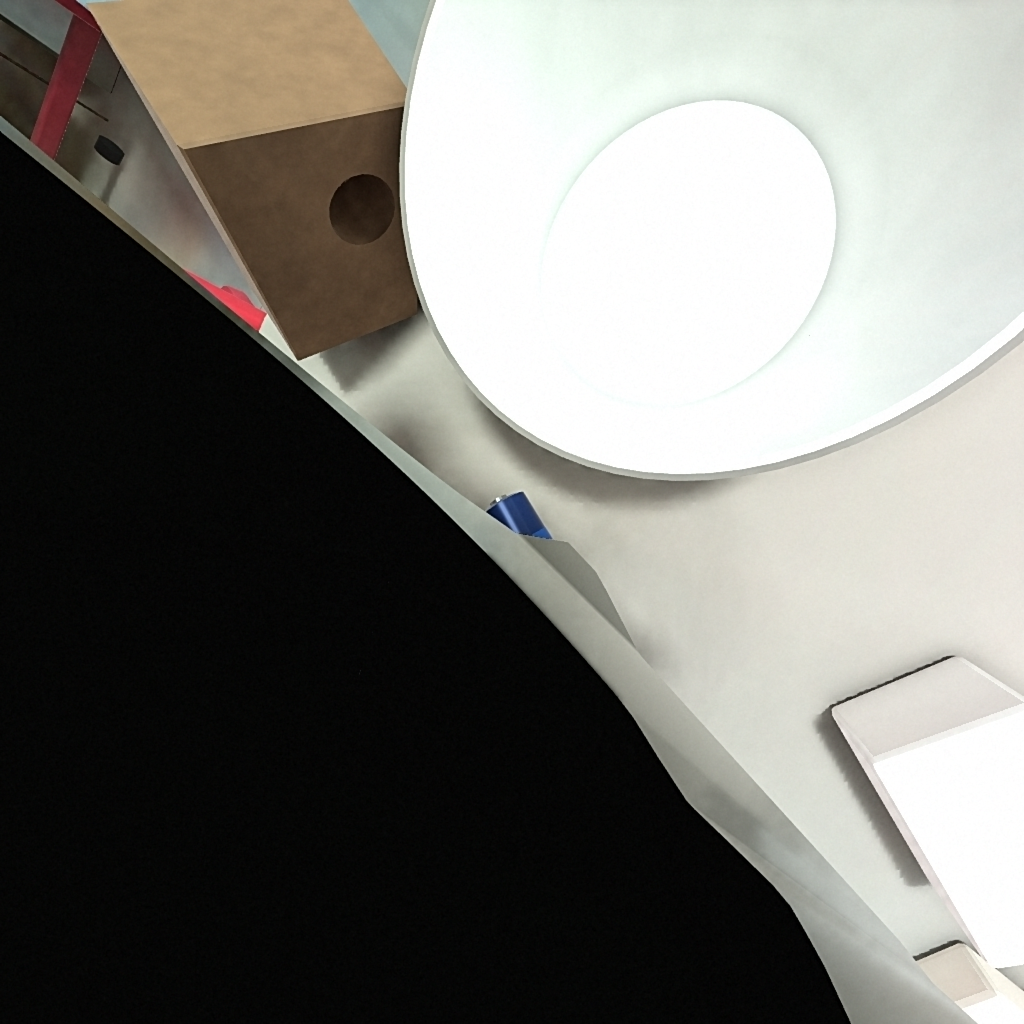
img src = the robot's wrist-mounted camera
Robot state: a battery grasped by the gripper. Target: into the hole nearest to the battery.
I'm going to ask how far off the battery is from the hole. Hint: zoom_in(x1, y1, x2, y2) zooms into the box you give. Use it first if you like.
zoom_in(150, 160, 770, 780)
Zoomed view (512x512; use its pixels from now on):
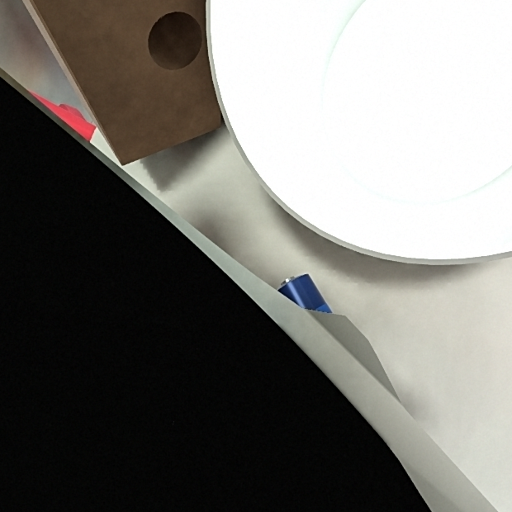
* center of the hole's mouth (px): (176, 43)
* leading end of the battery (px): (287, 280)
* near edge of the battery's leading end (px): (284, 278)
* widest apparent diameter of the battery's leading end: 36 px
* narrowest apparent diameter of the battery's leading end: 6 px
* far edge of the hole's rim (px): (188, 64)
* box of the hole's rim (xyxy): [148, 11, 202, 70]
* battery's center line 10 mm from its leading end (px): (303, 305)
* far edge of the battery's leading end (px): (289, 282)
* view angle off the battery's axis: 80°
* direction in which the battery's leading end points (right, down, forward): [-0.52, -0.84, 0.12]
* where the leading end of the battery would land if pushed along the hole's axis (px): (155, 76)

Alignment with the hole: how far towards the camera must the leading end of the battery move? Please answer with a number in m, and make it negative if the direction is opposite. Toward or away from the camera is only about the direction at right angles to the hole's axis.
+0.0055

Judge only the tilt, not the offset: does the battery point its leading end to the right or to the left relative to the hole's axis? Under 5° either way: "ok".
ok

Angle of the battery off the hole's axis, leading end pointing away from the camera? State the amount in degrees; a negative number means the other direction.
+5

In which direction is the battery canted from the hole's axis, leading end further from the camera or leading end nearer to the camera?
further

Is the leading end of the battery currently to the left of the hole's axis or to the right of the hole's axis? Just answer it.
left

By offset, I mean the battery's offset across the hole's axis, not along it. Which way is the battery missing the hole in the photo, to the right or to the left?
It's missing it to the left.
